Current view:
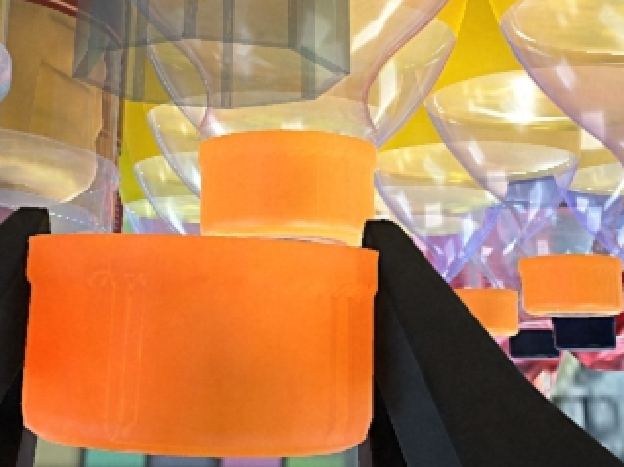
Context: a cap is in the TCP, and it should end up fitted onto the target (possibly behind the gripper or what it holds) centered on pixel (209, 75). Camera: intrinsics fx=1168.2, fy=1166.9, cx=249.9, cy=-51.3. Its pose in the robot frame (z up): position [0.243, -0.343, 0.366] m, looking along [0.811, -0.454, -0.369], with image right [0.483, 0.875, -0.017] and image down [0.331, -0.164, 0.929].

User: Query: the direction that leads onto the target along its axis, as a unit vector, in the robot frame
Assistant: [0.00, 0.00, -1.00]

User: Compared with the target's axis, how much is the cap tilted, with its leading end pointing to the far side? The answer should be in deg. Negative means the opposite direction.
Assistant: -4

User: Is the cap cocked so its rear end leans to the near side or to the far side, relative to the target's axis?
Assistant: far side

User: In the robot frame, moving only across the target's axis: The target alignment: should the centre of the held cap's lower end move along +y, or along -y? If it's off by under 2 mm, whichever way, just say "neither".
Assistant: neither

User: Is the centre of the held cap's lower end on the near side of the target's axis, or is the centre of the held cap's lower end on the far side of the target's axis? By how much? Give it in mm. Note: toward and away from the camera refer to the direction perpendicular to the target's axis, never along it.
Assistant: far side, 2.1 mm

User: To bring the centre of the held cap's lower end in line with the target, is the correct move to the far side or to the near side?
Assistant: near side

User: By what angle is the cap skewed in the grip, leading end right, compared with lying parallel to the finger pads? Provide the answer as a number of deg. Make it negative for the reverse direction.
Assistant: 0

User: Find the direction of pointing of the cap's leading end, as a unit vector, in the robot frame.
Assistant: [-0.05, 0.05, -1.00]

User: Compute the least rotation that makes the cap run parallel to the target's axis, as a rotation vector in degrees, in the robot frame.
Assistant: [-3, -3, 0]

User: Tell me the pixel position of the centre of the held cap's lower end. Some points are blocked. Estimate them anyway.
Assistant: (205, 247)

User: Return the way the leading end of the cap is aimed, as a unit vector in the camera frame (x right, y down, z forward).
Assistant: [0.04, -0.95, 0.30]

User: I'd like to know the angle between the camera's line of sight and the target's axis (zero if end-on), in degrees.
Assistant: 75 degrees

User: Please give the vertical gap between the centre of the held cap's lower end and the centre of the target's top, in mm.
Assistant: 15.5 mm

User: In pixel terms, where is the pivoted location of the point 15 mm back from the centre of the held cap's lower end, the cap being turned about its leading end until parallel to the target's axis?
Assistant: (199, 425)

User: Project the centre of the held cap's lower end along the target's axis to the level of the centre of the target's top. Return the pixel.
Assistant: (210, 81)
